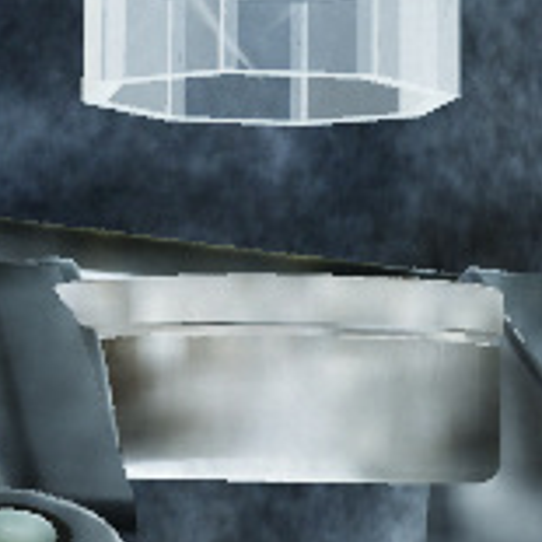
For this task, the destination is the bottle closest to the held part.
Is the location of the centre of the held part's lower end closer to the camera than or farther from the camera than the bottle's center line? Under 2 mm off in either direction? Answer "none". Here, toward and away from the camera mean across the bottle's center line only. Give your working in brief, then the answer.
Leading end at [270, 290], bottle at [265, 99]
Gap along the axis ≈ 11.4 mm
Pushed straight on, it lands at [272, 114]
Its miss has a component of 15.7 px farther from the camera
Scale that way ≈ 2.31 px/mm
Offset = 15.7 / 2.31 = 6.8 mm
So: farther
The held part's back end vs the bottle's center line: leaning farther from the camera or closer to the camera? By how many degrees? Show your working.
If it were straight, the held part would be seen about 86° from end-on
It's seen about 86° from end-on
Its back end leans 86 - 86 = 0°
So: 0°
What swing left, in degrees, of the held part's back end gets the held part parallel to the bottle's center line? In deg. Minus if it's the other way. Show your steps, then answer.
Leading end at [270, 290]
10 mm back along its center line: [272, 448]
If it were straight, that would be at [269, 448]
The difference has a component of 3.6 px right
At about 16.18 px/mm, that's 3.6 / 16.18 = 0.2 mm
Its back end leans asin(0.2 / 10) = 1° that way, so its leading end points left
So: 1
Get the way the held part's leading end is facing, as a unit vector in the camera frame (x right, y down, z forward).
[0.02, -0.99, 0.15]
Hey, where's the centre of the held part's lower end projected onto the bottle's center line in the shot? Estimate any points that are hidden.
[263, 282]
